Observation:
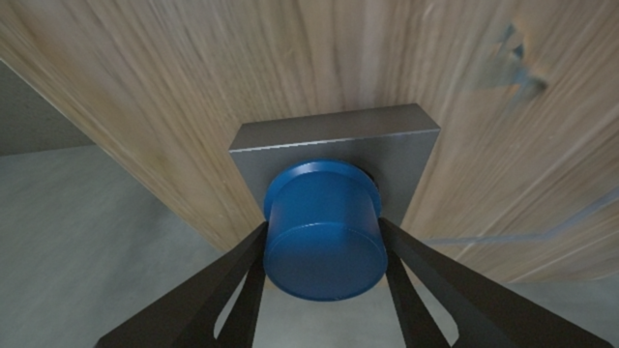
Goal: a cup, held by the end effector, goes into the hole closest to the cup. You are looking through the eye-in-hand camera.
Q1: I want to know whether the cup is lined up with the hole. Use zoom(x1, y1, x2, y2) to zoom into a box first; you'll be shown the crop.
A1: zoom(220, 100, 430, 310)
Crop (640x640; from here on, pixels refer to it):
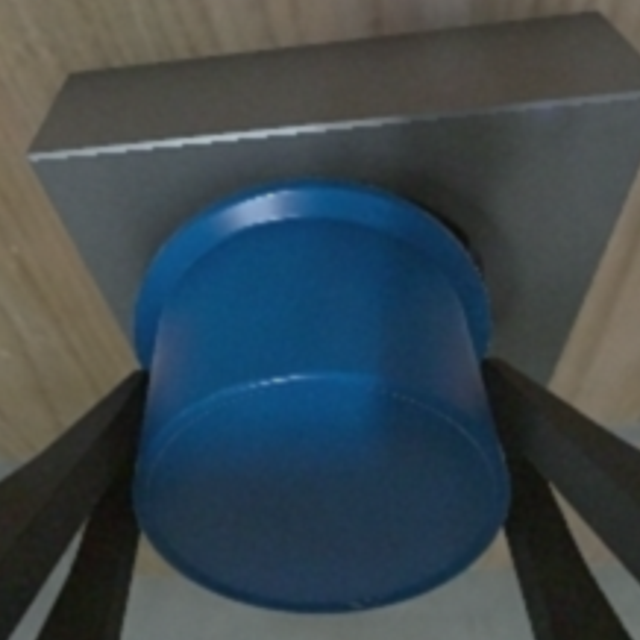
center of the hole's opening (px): [323, 306]
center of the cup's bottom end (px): [309, 334]
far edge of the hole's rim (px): [327, 386]
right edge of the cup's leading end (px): [483, 325]
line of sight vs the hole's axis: 53 degrees
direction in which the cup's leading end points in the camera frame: [0.02, -0.48, 0.88]
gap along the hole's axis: 13.7 mm
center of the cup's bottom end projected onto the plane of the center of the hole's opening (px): [307, 289]
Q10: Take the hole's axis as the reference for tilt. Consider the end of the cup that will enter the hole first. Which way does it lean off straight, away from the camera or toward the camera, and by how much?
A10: Away from the camera, 16°
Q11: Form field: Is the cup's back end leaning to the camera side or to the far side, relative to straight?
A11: The back end leans 16° to the camera side.
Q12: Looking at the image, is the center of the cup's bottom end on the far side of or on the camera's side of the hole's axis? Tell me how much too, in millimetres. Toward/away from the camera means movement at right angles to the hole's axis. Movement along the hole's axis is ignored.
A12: camera's side, 7.3 mm
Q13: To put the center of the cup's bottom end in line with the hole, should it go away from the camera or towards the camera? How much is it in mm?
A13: away, 7.3 mm
